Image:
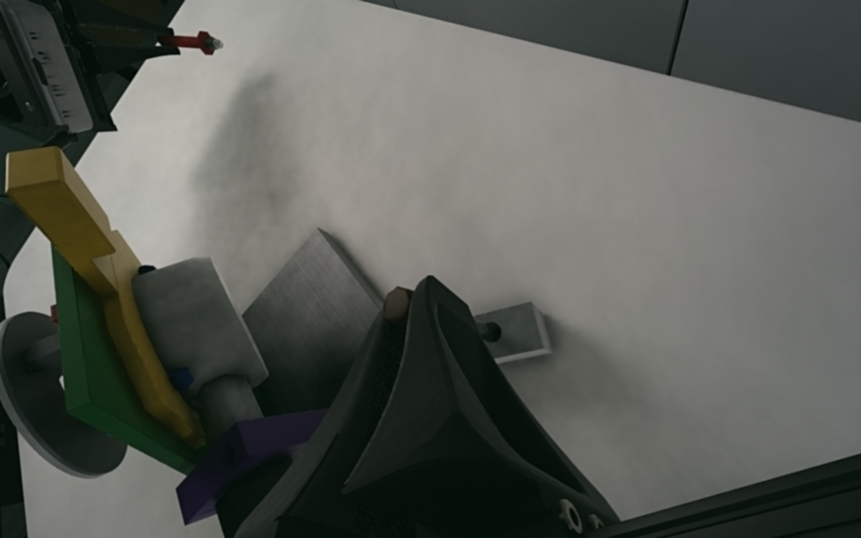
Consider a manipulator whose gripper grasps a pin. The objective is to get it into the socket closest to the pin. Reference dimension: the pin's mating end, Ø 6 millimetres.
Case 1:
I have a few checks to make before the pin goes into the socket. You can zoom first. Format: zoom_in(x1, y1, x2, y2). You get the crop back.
zoom_in(450, 280, 550, 380)
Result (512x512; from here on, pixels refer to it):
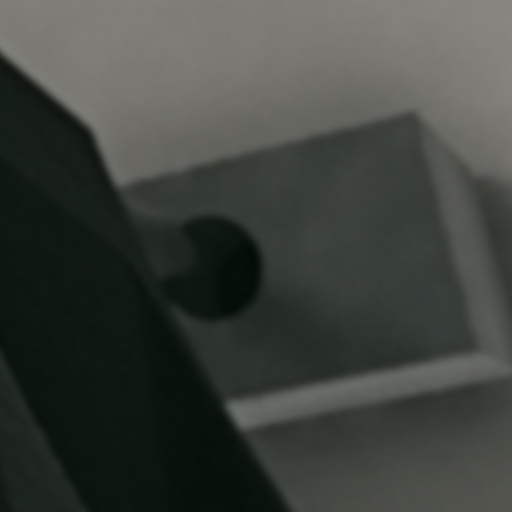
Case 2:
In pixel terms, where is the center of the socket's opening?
[210, 268]
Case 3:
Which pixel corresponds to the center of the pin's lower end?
[185, 256]
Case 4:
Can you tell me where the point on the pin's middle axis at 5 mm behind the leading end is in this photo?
[157, 248]
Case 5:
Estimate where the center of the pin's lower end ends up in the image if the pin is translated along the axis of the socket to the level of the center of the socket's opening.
[194, 259]
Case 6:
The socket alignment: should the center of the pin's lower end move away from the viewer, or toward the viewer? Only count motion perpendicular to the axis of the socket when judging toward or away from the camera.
Toward
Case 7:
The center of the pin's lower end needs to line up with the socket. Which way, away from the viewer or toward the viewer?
Toward
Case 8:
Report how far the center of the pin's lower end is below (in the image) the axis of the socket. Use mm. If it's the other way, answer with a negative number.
-0.2
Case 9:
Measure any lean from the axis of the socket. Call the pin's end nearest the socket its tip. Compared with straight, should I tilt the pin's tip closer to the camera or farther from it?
Farther from the camera.
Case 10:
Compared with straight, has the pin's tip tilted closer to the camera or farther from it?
Closer to the camera.
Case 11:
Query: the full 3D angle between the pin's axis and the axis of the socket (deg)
12
